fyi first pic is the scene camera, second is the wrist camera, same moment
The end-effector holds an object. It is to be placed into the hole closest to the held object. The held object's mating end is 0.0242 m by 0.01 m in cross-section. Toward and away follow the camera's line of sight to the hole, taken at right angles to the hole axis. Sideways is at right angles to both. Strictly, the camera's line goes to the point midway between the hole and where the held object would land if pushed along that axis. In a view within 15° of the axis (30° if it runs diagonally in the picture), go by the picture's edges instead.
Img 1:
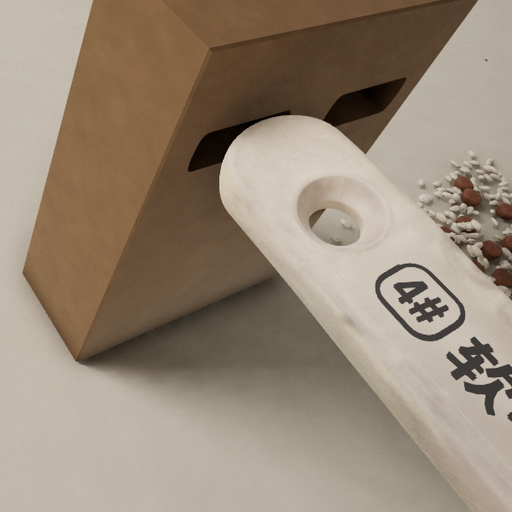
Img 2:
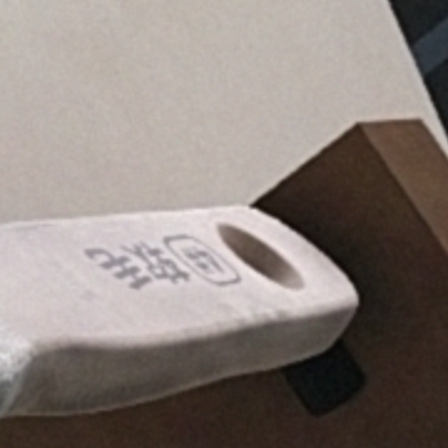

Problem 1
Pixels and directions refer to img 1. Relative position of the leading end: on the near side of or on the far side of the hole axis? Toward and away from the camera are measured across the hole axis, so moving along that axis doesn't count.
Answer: near side
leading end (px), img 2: [301, 274]
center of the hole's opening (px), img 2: [296, 333]
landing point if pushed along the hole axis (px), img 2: [313, 271]
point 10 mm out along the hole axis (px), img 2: [271, 341]
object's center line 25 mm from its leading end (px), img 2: [236, 287]
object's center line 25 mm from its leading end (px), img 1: [341, 234]
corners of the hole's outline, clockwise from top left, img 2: [223, 285], [277, 244], [371, 383], [315, 423]

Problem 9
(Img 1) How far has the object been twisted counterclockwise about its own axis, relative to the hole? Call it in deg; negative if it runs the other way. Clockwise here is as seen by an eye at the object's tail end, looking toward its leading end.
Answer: 17
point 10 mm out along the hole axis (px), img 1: [271, 174]

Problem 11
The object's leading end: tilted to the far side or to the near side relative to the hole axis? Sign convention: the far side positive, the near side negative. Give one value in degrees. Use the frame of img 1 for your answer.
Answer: 1
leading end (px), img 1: [249, 136]
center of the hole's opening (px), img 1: [240, 140]
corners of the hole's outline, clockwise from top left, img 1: [202, 134], [294, 108], [272, 146], [183, 174]

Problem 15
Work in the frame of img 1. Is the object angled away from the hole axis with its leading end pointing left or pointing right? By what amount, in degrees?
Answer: 0°
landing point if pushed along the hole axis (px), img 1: [232, 118]
